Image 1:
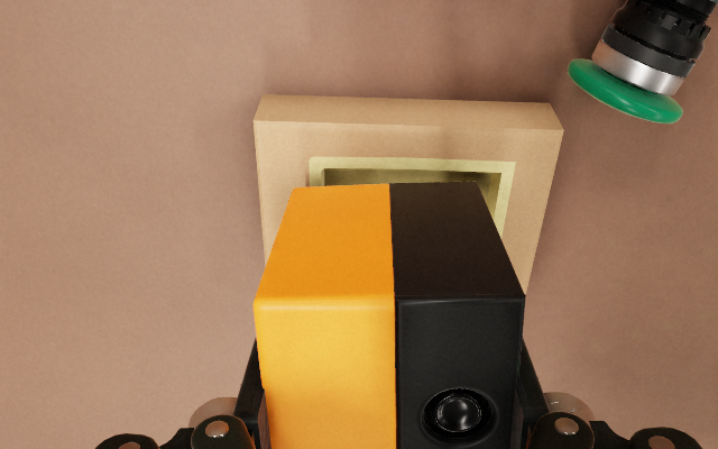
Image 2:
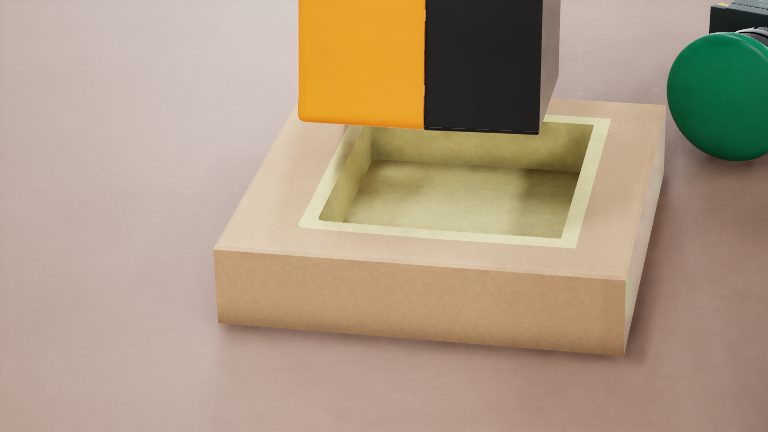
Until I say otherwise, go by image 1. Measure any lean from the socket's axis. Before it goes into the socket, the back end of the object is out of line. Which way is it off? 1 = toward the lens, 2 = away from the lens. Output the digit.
1
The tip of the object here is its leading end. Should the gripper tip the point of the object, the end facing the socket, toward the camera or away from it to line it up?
Toward the camera
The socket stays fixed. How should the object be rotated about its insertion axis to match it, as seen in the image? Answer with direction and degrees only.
clockwise 3.4 degrees
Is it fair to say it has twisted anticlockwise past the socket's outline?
Yes
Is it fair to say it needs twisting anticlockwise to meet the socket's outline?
No
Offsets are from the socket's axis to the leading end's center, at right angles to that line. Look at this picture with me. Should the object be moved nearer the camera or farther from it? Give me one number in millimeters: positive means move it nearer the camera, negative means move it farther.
-4.1 mm
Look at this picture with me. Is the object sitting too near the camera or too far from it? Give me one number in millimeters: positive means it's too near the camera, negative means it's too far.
+4.1 mm
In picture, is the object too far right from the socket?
No
